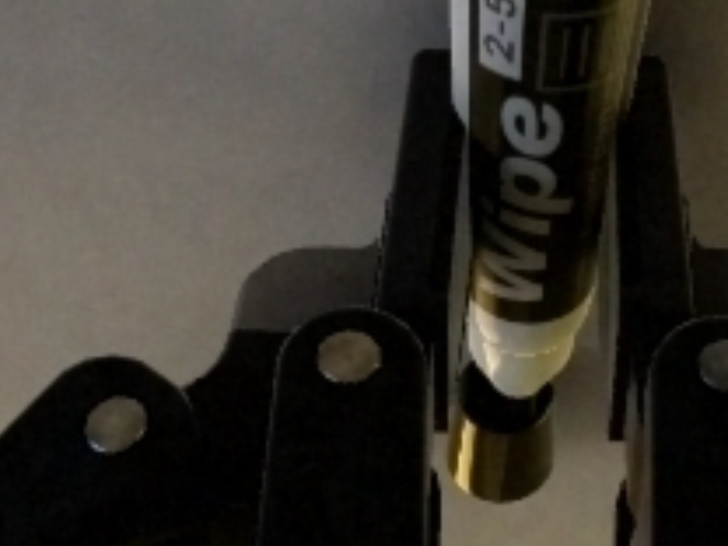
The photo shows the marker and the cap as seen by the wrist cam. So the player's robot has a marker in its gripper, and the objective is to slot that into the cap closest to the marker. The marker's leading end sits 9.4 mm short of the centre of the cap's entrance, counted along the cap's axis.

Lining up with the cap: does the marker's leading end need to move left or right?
Left

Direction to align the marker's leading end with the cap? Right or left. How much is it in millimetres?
1.6 mm left

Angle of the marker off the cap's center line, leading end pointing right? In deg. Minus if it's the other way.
0

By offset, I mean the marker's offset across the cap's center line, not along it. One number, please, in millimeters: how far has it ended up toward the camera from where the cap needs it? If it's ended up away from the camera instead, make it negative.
+1.9 mm

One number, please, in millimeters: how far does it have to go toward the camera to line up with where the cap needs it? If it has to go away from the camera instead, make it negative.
-1.9 mm

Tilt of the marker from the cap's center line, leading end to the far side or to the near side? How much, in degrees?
1° to the far side

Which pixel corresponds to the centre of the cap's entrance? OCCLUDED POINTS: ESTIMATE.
(505, 390)

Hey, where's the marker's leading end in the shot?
(517, 373)

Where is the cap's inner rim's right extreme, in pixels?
(552, 394)

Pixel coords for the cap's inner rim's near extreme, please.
(501, 433)

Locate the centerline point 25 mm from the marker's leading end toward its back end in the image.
(526, 279)

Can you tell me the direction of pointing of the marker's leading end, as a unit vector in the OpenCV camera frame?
[-0.02, 0.50, 0.87]

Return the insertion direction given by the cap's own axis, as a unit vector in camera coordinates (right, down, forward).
[-0.03, 0.52, 0.86]

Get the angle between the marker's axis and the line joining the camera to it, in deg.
28

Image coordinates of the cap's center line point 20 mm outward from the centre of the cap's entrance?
(510, 322)

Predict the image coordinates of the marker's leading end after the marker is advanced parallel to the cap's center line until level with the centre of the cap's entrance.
(514, 402)
